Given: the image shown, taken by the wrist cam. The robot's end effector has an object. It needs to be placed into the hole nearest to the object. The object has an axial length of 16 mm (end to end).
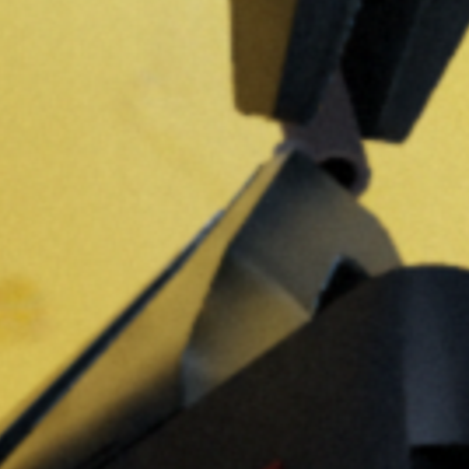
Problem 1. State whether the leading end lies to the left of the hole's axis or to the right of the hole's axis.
left
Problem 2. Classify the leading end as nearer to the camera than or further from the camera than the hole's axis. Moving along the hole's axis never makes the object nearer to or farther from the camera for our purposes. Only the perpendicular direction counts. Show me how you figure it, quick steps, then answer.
Leading end at (292, 155), hole at (333, 179)
Gap along the axis ≈ 1.8 mm
Pushed straight in, it lands at (290, 144)
Its miss has a component of 43.8 px nearer to the camera
Scale that way ≈ 7.02 px/mm
Offset = 43.8 / 7.02 = 6.2 mm
=> nearer
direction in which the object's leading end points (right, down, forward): [0.04, -0.52, 0.86]
